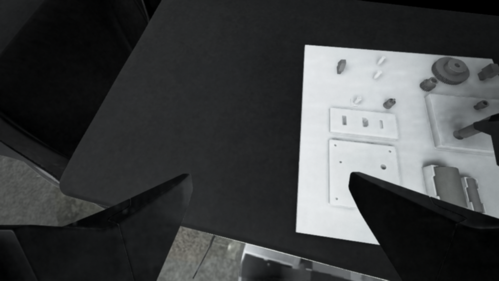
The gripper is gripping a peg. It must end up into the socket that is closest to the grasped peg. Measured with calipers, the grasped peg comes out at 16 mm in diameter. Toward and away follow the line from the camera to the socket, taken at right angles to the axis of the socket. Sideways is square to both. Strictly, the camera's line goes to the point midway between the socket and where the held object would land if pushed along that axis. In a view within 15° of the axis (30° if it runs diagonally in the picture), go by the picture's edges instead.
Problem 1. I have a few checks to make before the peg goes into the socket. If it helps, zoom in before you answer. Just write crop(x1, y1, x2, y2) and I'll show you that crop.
crop(399, 70, 499, 170)
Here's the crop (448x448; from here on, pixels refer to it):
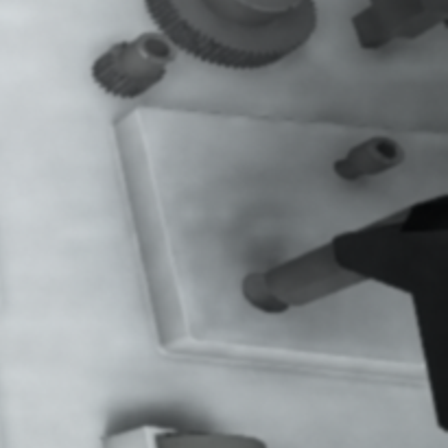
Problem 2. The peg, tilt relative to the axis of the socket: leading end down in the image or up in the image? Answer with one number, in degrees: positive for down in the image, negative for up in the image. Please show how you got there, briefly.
Leading end at (287, 286)
10 mm back along its center line: (314, 275)
If it were straight, that would be at (314, 275)
The difference has a component of 0.5 px up in the image
At about 3.14 px/mm, that's 0.5 / 3.14 = 0.2 mm
Its tail end leans asin(0.2 / 10) = 1° that way, so its leading end points down in the image
Final answer: 1
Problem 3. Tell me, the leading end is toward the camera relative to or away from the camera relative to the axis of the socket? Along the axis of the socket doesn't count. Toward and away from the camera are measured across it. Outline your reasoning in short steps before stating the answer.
Leading end at (287, 286), socket at (266, 292)
Gap along the axis ≈ 9.2 mm
Pushed straight in, it lands at (263, 296)
Its miss has a component of 5.0 px toward the camera
Scale that way ≈ 2.35 px/mm
Offset = 5.0 / 2.35 = 2.1 mm
Final answer: toward
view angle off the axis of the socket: 49°
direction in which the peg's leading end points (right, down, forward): [0.02, 0.39, 0.92]
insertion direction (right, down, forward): [0.03, 0.36, 0.93]
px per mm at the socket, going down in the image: 2.9
